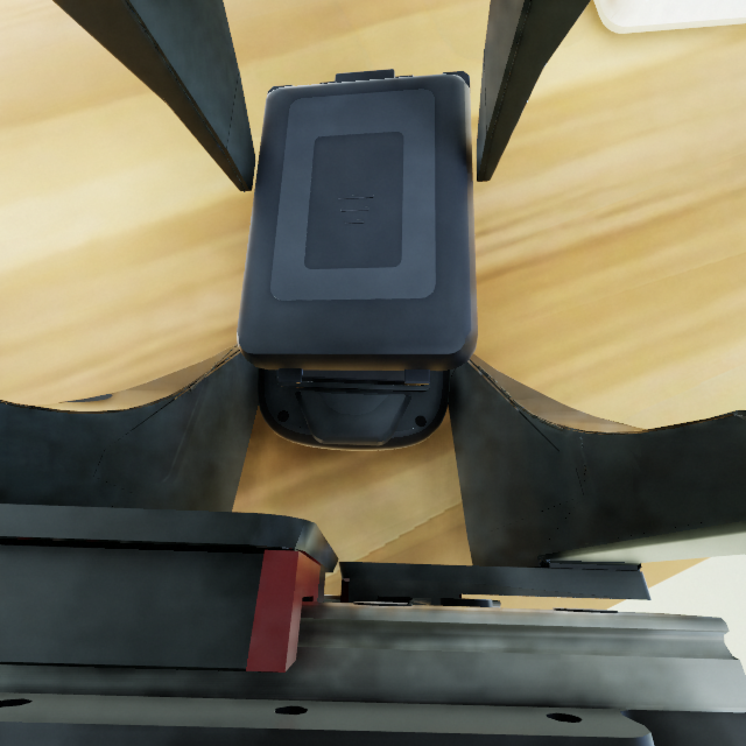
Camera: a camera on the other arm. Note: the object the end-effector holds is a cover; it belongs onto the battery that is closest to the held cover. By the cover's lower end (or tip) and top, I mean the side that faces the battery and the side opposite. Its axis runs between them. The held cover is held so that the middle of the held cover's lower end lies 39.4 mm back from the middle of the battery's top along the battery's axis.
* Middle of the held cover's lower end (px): (360, 220)
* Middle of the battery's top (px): (358, 284)
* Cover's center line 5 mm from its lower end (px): (357, 207)
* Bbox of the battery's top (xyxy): [282, 194, 426, 384]
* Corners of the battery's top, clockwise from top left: (299, 194), (426, 201), (424, 384), (282, 377)
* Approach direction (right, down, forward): [-0.04, 0.22, 0.98]
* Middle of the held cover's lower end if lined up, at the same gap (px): (358, 219)
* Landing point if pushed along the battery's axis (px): (359, 284)
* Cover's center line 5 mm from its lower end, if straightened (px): (360, 208)
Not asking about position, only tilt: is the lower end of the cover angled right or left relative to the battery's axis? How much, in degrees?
8° right
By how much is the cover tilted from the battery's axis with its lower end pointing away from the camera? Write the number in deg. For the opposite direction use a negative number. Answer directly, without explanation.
-1
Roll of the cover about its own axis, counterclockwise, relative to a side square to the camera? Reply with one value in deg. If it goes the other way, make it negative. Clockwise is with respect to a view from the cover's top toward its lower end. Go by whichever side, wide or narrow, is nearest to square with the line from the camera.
-14
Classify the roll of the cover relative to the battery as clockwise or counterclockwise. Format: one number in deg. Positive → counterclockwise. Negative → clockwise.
0
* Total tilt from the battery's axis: 9°
